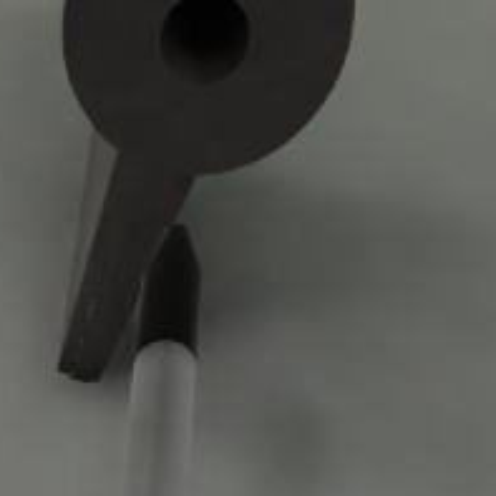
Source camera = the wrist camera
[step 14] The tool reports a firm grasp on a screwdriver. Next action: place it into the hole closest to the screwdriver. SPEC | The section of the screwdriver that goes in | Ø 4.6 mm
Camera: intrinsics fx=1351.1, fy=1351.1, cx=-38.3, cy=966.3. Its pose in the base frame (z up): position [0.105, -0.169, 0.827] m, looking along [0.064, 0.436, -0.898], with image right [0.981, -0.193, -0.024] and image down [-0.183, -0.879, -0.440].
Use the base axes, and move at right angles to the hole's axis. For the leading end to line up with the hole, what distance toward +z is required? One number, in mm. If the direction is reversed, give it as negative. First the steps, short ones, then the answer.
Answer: Move to the right ≈ 0.7 mm, along [0.95, -0.32, 0.03]
Move away from the viewer ≈ -7.1 mm, along [0.03, -0.01, -1.00]
z: 0.7 × 0.03 + -7.1 × -1.0 = 7.1 mm
Answer: 7.1
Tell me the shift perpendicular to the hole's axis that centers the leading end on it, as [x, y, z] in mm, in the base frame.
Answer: [0.4, -0.1, 7.2]
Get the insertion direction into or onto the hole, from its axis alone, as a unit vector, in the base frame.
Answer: [0.32, 0.95, 0.00]
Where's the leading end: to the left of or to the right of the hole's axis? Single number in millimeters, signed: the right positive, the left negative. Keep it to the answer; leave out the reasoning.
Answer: -0.7
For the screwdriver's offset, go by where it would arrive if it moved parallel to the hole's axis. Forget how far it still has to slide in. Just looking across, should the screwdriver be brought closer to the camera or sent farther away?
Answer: closer
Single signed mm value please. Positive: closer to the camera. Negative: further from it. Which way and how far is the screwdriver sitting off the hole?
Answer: -7.1
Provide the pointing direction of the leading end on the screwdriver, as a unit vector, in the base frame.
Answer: [0.32, 0.95, -0.01]
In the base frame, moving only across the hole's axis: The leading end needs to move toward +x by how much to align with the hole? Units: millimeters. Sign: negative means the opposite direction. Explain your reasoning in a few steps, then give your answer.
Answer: Move to the right ≈ 0.7 mm, along [0.95, -0.32, 0.03]
Move away from the viewer ≈ -7.1 mm, along [0.03, -0.01, -1.00]
x: 0.7 × 0.95 + -7.1 × 0.03 = 0.5 mm
Answer: 0.5
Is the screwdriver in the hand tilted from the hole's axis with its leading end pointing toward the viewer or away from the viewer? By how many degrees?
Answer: 1° away
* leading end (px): (177, 231)
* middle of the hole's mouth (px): (204, 38)
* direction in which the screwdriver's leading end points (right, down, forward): [0.13, -0.89, 0.44]
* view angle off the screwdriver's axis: 35°
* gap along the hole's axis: 11.9 mm
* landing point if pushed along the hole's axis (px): (186, 133)
